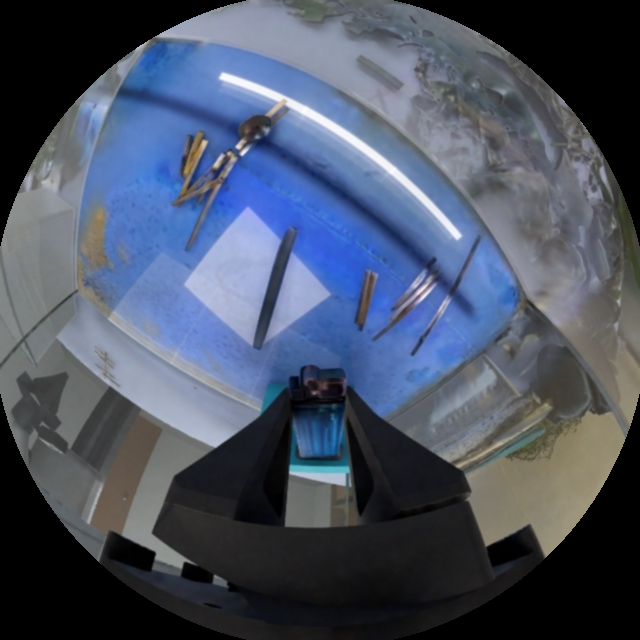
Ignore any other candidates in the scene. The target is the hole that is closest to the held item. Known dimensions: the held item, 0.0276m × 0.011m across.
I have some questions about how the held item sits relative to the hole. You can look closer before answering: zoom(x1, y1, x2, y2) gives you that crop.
zoom(240, 340, 380, 480)
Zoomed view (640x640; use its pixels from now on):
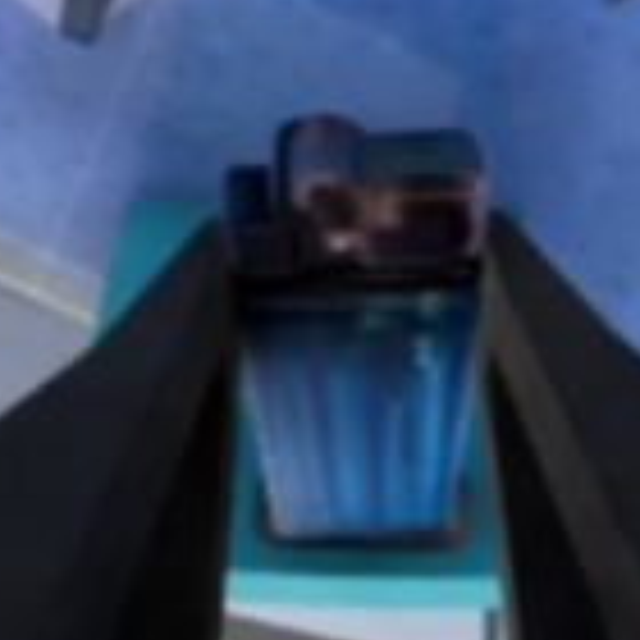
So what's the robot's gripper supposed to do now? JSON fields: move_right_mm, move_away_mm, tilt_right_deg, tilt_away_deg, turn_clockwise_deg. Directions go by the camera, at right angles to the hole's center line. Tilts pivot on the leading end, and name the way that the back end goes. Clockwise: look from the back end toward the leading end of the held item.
{"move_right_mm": 0.3, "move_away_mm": 0.3, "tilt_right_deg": 0, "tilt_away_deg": 0, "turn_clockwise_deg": 5}
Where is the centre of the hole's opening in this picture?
(363, 510)
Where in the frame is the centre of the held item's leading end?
(361, 508)
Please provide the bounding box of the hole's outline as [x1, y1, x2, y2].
[270, 474, 453, 544]
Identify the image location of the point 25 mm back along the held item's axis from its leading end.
(359, 440)
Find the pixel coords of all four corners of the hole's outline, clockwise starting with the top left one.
(276, 474), (452, 478), (453, 544), (270, 539)
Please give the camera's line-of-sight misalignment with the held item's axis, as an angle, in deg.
23
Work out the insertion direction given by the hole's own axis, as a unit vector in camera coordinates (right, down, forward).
[0.01, 0.84, 0.55]
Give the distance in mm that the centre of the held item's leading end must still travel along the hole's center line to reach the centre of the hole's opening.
1 mm
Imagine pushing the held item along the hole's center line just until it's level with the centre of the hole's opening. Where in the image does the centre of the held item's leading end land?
(361, 511)
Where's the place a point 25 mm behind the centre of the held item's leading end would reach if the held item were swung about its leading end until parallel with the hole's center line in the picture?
(358, 439)
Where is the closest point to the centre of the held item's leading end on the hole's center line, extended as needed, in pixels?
(362, 507)
